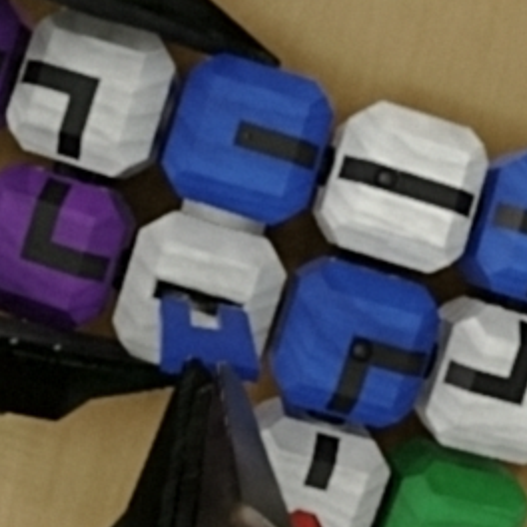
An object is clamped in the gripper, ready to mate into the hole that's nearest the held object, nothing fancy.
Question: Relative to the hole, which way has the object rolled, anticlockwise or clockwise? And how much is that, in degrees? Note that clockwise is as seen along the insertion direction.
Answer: Anticlockwise, 6°

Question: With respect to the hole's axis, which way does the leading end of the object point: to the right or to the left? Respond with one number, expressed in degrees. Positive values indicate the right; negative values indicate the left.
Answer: -5

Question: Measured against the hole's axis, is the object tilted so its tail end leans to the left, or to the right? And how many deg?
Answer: Right, 5°

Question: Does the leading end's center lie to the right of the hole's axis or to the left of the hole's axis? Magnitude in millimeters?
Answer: Right, 0.9 mm

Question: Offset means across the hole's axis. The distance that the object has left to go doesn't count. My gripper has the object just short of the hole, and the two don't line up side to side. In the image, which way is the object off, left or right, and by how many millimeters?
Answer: Right, 0.9 mm

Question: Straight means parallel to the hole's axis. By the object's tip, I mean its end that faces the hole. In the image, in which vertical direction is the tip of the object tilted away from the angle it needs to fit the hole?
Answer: Up

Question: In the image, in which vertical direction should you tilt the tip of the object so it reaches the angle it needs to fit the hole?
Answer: Down

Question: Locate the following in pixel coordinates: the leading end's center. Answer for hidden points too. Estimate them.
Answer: [201, 304]

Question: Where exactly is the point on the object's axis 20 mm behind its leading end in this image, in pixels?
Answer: [209, 363]

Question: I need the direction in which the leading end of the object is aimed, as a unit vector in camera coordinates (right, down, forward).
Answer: [-0.06, -0.31, 0.95]

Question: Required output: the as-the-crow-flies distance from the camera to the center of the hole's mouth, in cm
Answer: 16.0 cm

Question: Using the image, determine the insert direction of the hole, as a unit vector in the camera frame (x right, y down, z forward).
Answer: [0.04, 0.07, 1.00]

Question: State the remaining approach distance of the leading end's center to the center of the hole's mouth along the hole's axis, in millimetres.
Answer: Can't tell exactly from nearly end-on: roughly 0 to 8 mm. A look from the side would help.

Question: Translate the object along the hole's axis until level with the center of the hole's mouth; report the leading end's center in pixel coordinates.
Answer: [202, 302]

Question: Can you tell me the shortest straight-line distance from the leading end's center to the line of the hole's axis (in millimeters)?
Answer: 0.9 mm
